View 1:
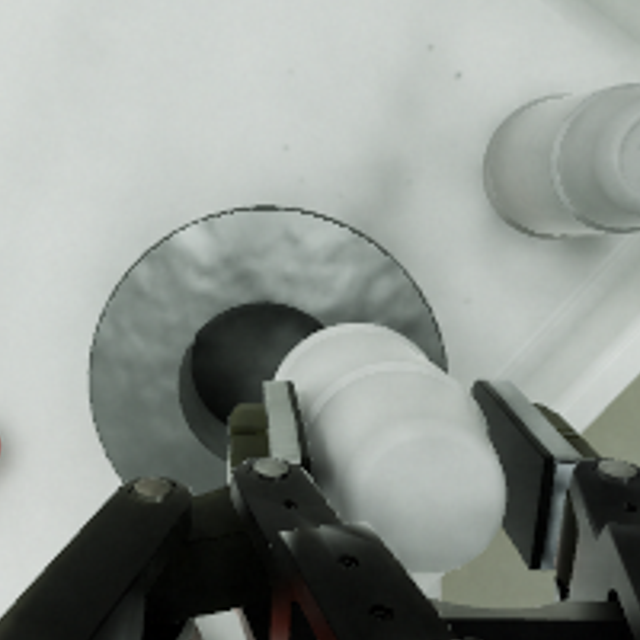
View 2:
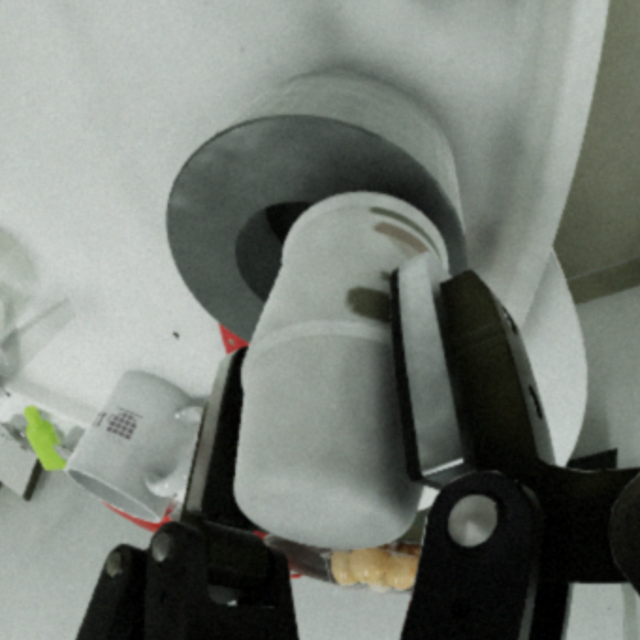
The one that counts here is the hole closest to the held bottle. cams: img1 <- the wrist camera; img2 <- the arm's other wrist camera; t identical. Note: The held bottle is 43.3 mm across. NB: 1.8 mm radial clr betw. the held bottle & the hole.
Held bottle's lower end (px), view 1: [354, 407]
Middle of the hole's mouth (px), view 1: [263, 387]
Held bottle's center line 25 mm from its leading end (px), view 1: [374, 433]
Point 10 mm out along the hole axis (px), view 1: [262, 396]
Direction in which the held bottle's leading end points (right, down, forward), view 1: [0.03, -0.11, 0.99]
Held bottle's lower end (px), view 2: [364, 266]
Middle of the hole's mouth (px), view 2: [306, 267]
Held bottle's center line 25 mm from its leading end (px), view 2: [355, 330]
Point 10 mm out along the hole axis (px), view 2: [298, 288]
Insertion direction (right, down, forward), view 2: [0.21, -0.54, 0.82]
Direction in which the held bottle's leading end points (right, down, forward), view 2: [0.17, -0.47, 0.86]
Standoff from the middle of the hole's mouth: 12.2 mm
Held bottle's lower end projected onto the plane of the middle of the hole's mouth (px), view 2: [370, 239]
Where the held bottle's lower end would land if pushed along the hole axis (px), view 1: [349, 395]
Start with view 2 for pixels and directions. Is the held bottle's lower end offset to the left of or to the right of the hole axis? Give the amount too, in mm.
15.7 mm right
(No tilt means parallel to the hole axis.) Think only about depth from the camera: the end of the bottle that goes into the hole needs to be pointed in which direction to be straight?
Toward the camera
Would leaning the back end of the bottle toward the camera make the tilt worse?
Yes
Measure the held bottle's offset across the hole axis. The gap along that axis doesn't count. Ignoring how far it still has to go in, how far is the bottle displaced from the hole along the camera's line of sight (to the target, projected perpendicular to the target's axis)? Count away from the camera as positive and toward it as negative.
-16.9 mm
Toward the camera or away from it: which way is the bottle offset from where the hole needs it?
Toward
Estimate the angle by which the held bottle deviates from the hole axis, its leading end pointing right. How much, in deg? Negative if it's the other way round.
-1
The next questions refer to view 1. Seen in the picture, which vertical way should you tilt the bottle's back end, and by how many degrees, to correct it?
Down, 2°
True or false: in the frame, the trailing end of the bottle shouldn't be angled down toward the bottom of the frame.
False
